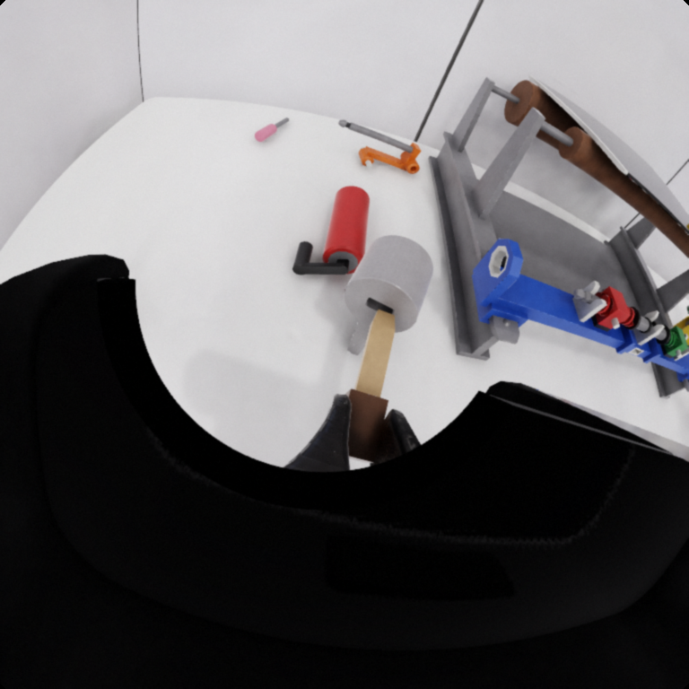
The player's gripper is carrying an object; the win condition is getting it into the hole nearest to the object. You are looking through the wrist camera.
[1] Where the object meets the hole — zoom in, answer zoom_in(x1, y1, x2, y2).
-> zoom_in(320, 300, 440, 420)
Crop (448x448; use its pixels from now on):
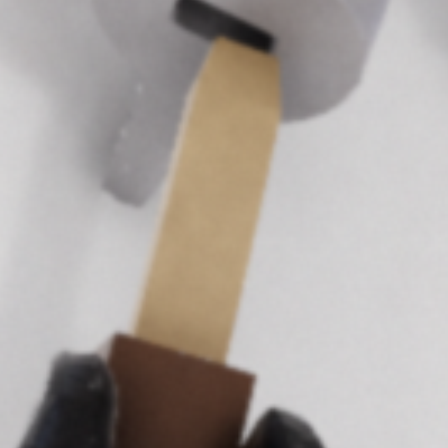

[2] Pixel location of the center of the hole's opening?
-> (222, 29)

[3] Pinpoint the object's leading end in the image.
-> (247, 48)

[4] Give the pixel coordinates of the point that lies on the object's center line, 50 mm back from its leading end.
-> (163, 398)

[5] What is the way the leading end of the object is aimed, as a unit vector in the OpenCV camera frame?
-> [0.25, -0.88, 0.40]

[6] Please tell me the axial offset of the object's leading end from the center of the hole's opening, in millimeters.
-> 1 mm

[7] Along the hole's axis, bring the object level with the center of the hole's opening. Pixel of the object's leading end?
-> (250, 41)

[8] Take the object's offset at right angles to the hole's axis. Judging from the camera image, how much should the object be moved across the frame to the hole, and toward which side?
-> 4 mm toward the left

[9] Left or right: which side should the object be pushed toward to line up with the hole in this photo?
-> left

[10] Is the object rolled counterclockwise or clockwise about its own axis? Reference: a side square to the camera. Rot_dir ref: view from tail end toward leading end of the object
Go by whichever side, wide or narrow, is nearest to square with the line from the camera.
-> Clockwise

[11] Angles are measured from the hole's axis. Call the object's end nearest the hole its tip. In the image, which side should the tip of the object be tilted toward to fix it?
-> Right

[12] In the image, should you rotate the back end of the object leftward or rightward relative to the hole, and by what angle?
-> Leftward, 9°

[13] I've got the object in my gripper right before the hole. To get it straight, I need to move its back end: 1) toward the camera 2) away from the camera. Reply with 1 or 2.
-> 1

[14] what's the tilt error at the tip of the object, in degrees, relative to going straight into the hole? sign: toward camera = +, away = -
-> +7°
